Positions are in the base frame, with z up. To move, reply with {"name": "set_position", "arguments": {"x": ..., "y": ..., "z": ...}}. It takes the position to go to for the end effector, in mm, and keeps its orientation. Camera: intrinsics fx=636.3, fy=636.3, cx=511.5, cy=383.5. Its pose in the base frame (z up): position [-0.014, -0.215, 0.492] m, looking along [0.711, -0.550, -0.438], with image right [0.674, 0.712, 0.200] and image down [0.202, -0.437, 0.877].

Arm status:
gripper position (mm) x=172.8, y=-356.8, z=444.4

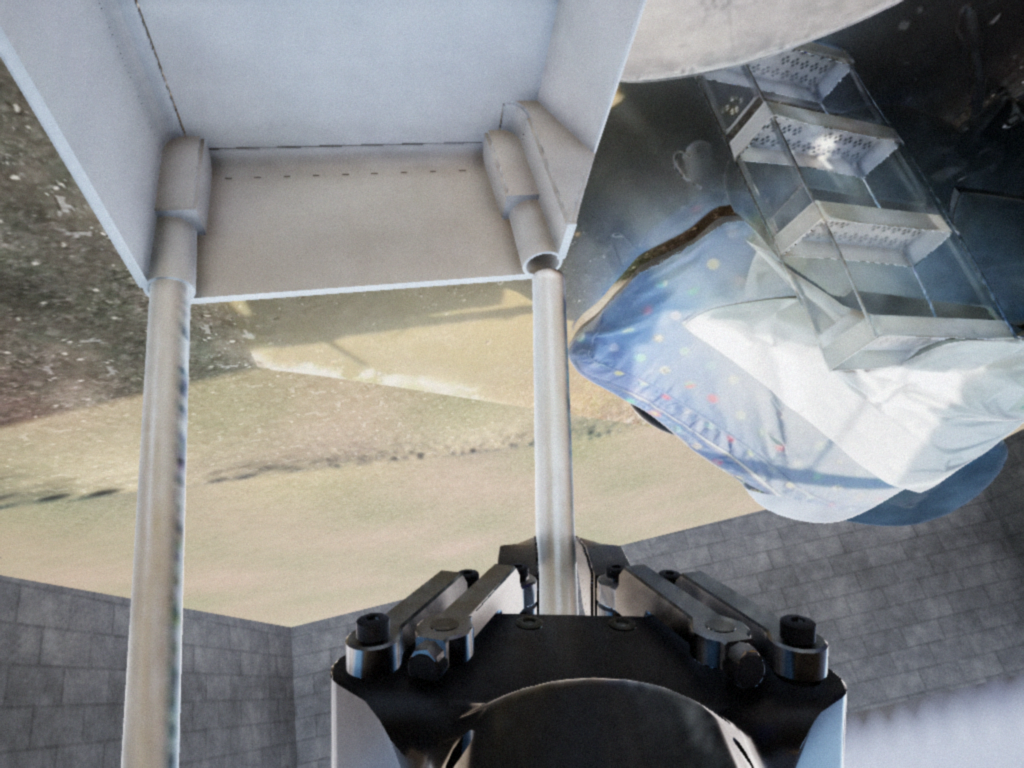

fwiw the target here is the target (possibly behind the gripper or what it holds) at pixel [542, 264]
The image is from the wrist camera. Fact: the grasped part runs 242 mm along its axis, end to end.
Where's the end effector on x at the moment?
172.8 mm

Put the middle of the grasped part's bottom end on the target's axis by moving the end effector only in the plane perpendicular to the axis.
{"name": "set_position", "arguments": {"x": 173.6, "y": -358.5, "z": 444.4}}
